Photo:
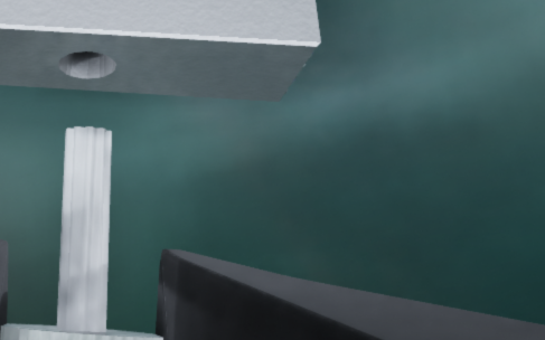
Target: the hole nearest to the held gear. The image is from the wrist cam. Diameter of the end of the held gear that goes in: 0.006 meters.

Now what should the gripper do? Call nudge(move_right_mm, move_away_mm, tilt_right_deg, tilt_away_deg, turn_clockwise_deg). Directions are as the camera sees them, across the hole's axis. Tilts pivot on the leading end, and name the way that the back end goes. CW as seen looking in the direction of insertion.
nudge(-0.4, 4.5, 1, -12, 0)
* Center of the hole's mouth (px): [87, 65]
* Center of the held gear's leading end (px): [88, 131]
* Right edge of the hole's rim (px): [116, 66]
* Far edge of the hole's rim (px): [86, 78]
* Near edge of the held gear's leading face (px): [88, 126]
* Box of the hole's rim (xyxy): [58, 51, 116, 78]
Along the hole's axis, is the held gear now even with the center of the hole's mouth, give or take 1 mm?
No
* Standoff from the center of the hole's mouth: 12.0 mm
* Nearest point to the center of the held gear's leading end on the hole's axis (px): [84, 144]
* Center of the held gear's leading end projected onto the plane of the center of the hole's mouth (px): [90, 50]
